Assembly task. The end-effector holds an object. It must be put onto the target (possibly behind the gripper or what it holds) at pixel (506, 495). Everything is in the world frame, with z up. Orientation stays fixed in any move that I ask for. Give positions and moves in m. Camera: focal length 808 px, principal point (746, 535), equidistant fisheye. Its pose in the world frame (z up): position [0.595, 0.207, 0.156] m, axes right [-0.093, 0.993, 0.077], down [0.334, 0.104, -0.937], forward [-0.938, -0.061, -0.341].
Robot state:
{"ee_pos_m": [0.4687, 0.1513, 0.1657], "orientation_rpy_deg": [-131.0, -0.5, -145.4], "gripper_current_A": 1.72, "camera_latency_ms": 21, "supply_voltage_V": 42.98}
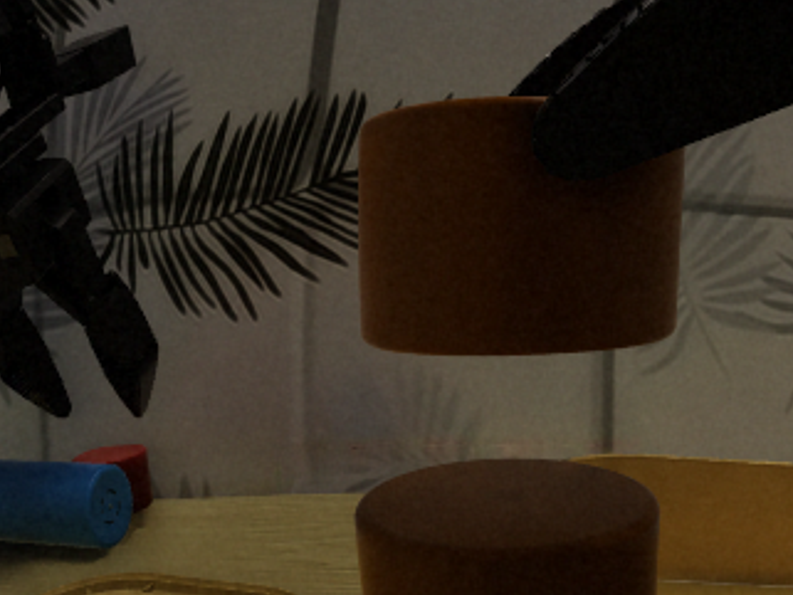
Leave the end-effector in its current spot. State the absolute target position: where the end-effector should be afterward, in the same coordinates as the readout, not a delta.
[0.4687, 0.1513, 0.1657]
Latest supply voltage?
42.98 V
